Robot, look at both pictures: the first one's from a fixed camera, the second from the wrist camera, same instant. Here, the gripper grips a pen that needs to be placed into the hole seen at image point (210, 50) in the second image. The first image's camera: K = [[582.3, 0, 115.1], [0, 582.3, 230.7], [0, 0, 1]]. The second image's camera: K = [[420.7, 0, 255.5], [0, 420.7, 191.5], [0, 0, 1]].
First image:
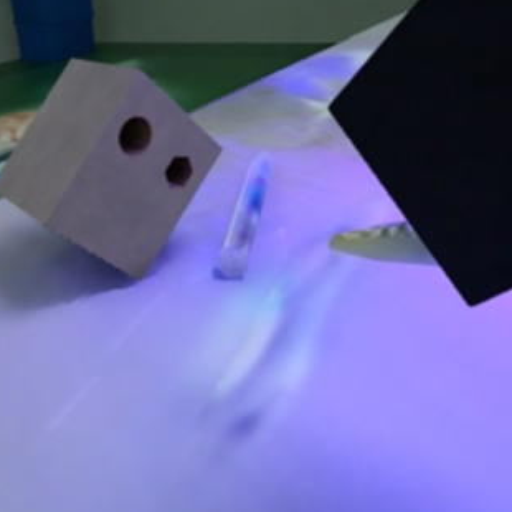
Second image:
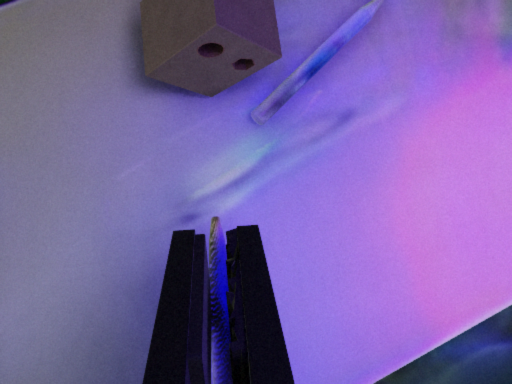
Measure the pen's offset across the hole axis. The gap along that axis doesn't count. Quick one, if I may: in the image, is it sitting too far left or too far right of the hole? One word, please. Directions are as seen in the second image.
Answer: left

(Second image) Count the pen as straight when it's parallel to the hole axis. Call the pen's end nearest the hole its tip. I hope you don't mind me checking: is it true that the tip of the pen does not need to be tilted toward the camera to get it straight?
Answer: No

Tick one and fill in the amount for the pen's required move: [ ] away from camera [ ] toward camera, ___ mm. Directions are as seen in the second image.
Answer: Toward camera, 4.9 mm

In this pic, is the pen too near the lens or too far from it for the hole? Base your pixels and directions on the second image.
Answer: Too far

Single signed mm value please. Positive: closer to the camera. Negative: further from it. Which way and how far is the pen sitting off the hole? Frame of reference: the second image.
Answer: -4.9
